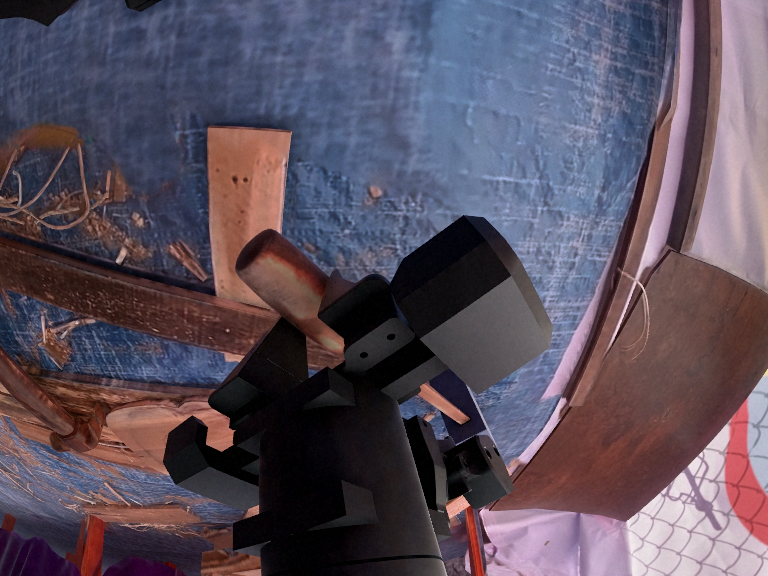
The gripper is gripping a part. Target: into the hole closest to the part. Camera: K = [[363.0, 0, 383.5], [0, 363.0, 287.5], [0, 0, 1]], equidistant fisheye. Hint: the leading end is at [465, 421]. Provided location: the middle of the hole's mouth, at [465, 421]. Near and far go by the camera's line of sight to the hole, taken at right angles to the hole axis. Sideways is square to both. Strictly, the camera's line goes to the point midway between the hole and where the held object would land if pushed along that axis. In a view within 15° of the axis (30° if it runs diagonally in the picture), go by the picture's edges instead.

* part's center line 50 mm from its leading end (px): [442, 403]
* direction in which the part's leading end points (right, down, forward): [0.57, 0.59, 0.58]
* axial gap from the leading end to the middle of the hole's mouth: 1.9 mm
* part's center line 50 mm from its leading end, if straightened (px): [448, 396]
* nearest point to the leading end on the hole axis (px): [464, 420]
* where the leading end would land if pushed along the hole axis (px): [466, 422]

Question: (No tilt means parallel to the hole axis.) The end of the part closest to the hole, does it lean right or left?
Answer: It leans right.

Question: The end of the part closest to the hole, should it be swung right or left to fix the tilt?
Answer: It should be swung left.

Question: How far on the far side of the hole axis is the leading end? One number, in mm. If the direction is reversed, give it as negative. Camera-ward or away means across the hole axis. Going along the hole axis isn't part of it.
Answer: -2.3

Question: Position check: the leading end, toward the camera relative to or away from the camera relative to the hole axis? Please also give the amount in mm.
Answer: toward, 2.3 mm

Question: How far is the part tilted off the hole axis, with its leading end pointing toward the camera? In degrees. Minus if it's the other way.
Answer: -2.1

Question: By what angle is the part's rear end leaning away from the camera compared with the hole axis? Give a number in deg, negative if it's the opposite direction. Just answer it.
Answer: -2.1

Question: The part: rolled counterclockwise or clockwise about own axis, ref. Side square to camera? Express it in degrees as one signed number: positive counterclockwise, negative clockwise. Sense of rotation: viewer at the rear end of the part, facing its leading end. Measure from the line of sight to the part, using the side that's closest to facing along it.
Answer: -24.2
